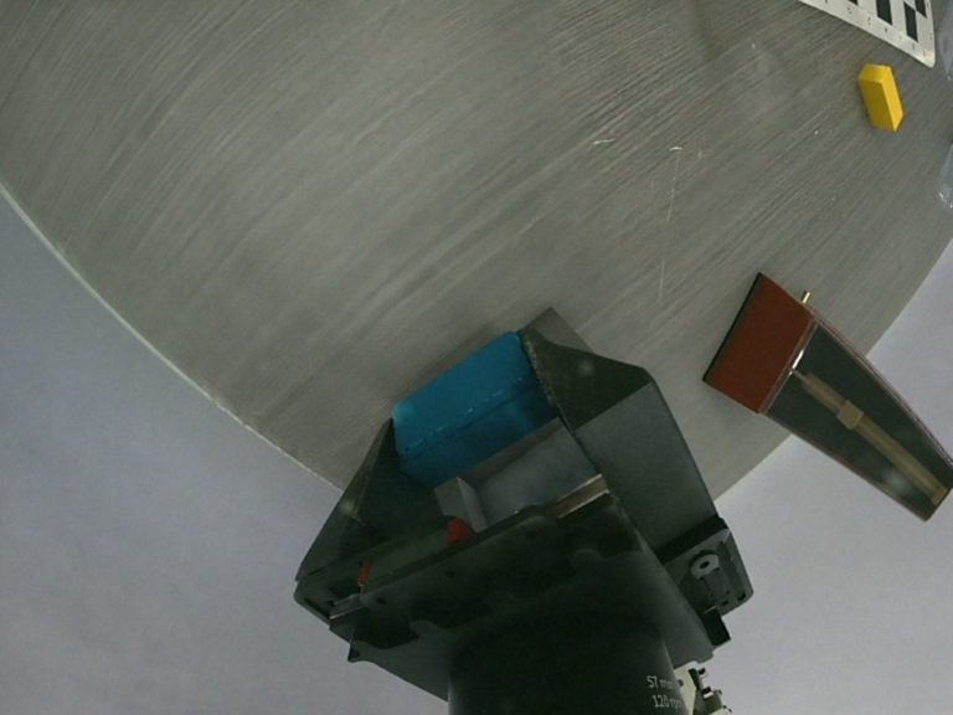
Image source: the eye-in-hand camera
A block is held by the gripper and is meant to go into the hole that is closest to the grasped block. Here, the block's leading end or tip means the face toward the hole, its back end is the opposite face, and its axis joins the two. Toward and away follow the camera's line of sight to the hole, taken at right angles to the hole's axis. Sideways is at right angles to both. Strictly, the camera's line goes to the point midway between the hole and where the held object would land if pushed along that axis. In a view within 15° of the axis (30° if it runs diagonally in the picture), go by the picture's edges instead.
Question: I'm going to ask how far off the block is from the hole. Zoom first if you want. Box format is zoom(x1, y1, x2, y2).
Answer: zoom(390, 320, 710, 640)
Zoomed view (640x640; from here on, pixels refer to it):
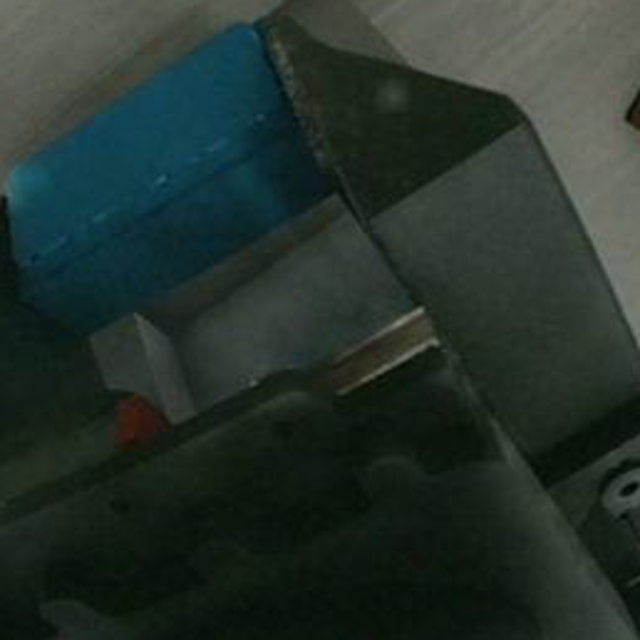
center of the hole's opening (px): (279, 281)
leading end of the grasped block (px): (197, 205)
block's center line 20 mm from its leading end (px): (142, 152)
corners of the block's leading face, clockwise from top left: (64, 226), (306, 73), (362, 177), (83, 340)
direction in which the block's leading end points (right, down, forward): [0.54, 0.60, 0.60]
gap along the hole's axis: 19.0 mm
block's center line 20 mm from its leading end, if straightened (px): (139, 150)
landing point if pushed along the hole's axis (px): (246, 251)
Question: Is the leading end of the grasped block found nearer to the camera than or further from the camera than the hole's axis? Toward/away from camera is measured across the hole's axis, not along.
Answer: further
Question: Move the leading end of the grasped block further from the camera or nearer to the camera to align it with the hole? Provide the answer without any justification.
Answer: nearer
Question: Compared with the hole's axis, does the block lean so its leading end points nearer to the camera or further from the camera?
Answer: further
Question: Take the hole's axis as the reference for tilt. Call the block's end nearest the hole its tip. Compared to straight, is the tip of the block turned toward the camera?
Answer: No
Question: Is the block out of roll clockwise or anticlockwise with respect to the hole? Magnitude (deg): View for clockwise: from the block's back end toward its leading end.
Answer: clockwise, 6°
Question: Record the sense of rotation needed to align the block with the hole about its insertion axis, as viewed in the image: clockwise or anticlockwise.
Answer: anticlockwise
